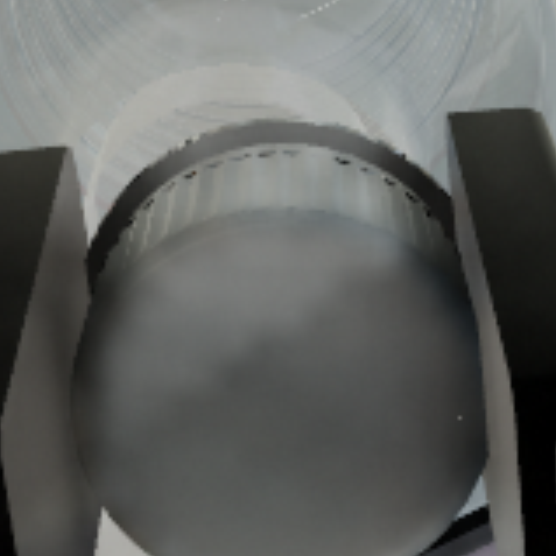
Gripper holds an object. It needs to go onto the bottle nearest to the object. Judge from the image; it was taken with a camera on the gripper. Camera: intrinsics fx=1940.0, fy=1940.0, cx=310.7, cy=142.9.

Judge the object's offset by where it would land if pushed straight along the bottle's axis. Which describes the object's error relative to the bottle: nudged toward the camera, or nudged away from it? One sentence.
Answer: It's nudged away from the camera.

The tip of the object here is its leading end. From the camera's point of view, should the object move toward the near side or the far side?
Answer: Toward the near side.

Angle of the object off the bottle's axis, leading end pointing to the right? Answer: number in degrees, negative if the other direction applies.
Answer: 0.7

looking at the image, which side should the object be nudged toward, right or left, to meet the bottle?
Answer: left

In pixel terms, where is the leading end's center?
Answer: (284, 311)

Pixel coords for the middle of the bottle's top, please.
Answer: (235, 251)

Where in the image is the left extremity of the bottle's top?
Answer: (75, 251)

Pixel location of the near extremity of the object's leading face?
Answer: (285, 115)

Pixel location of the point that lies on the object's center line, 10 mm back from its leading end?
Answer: (283, 372)

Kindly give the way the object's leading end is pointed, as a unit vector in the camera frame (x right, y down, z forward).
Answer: [-0.01, -0.29, 0.96]

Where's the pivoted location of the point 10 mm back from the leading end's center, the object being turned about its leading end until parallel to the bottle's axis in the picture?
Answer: (285, 368)

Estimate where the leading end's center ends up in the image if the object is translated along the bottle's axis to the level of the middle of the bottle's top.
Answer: (282, 277)
